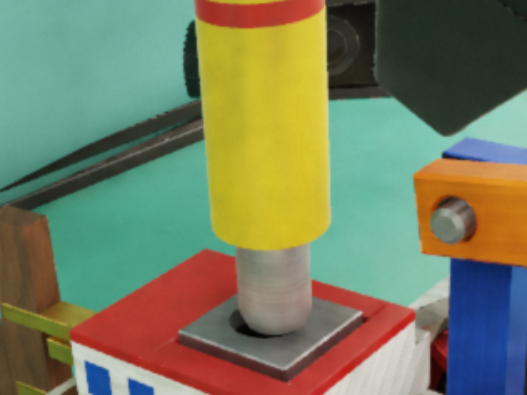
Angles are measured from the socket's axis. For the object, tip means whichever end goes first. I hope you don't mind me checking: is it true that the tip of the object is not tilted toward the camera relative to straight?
Yes
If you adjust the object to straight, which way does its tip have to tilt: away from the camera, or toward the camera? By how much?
Toward the camera, 3 degrees
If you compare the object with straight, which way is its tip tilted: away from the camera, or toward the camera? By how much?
Away from the camera, 3 degrees
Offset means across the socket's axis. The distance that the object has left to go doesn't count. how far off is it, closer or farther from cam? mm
closer, 2 mm
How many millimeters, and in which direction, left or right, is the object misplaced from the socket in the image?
2 mm, right
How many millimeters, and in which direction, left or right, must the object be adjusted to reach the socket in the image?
2 mm, left
